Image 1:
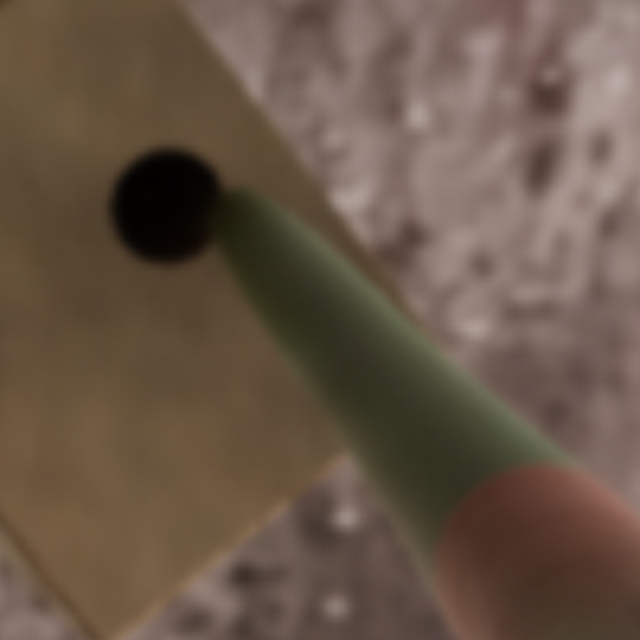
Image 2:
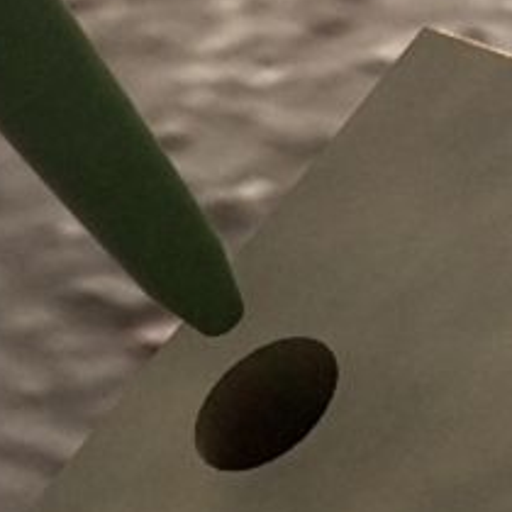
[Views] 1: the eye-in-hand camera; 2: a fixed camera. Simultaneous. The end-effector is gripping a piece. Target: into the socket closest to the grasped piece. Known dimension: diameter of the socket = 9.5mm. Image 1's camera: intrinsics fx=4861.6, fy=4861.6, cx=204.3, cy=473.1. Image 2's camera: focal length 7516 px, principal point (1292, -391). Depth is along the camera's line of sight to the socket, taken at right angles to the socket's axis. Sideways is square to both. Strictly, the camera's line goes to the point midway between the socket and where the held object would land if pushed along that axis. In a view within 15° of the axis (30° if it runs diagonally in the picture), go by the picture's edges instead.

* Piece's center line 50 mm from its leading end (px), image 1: (340, 337)
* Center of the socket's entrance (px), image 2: (266, 403)
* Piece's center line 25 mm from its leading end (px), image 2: (17, 49)
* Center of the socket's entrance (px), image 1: (168, 207)

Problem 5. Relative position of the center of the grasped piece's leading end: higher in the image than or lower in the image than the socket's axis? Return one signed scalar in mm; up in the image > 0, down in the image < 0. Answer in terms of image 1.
0.2

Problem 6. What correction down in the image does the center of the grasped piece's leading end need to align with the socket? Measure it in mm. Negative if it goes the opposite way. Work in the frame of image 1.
0.2

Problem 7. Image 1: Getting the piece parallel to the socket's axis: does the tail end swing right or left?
Right

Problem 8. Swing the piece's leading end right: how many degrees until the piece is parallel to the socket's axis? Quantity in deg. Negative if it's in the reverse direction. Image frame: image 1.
-4
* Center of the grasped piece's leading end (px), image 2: (220, 316)
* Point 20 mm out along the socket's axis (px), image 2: (77, 189)

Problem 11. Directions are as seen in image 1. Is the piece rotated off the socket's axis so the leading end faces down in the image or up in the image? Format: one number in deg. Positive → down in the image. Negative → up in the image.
-5
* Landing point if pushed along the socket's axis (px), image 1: (220, 203)
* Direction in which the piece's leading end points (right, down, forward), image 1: [-0.15, -0.24, 0.96]
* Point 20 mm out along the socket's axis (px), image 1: (224, 233)
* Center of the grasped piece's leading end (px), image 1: (230, 207)
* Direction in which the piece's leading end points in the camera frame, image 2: [0.35, 0.65, 0.67]
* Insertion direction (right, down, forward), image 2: [0.44, 0.66, 0.61]
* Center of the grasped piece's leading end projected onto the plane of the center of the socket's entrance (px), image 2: (255, 355)
